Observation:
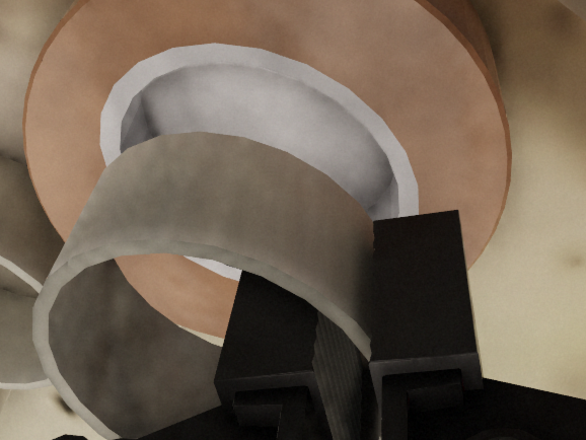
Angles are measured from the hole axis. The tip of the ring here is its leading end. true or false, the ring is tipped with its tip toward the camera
false
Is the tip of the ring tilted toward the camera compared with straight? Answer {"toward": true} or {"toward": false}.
{"toward": false}
